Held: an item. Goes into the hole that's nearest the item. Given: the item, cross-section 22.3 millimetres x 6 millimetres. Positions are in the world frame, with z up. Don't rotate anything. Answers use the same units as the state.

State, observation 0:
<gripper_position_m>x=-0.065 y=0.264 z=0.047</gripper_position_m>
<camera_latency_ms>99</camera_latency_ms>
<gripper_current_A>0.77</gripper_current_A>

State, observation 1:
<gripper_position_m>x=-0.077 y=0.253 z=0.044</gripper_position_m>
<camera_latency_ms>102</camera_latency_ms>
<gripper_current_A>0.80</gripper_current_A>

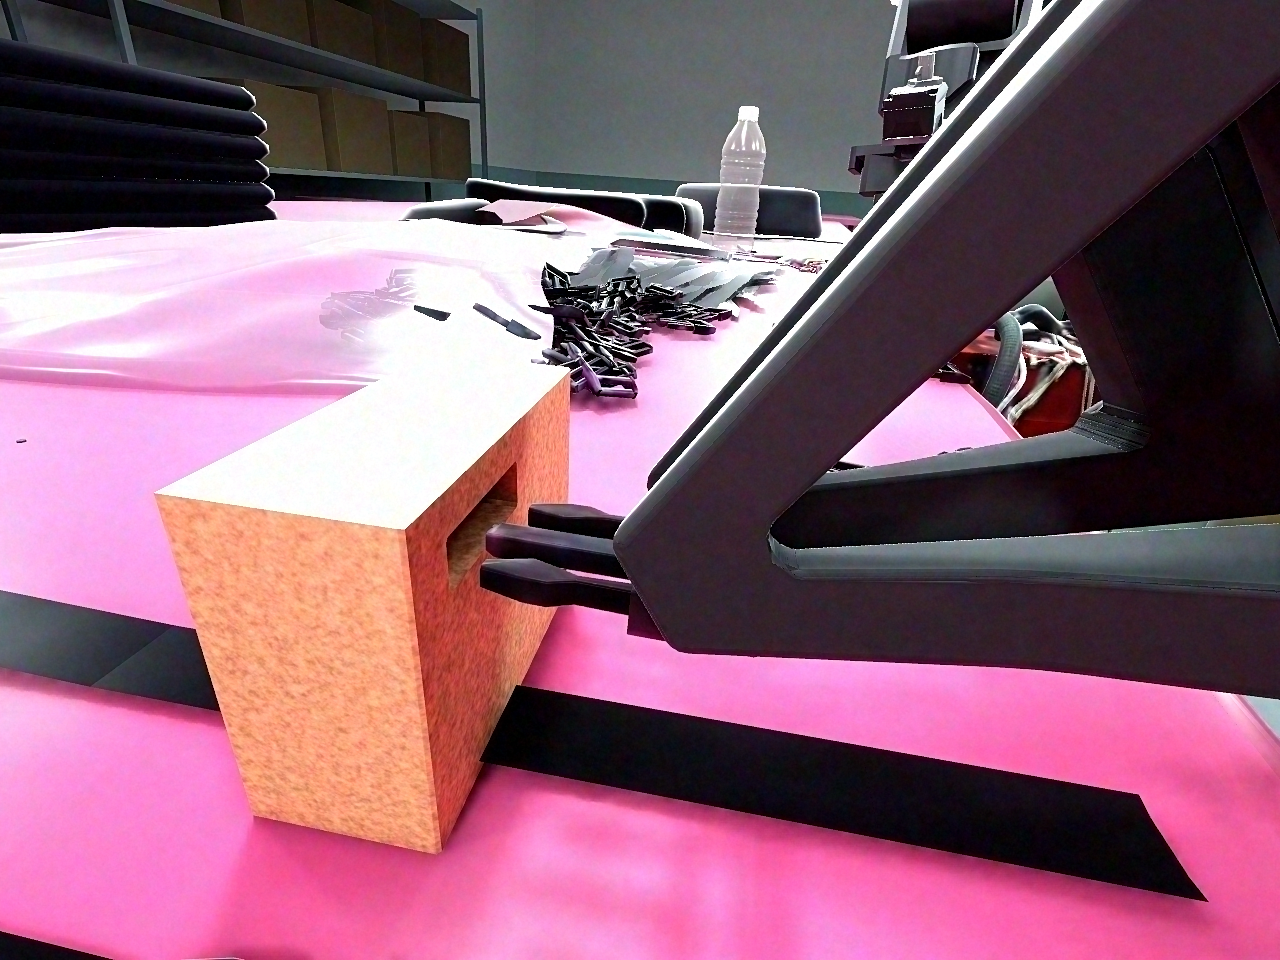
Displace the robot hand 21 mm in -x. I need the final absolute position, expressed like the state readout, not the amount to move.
x=-0.098 y=0.253 z=0.044
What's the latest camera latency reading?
102 ms
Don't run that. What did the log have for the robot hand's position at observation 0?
x=-0.065 y=0.264 z=0.047
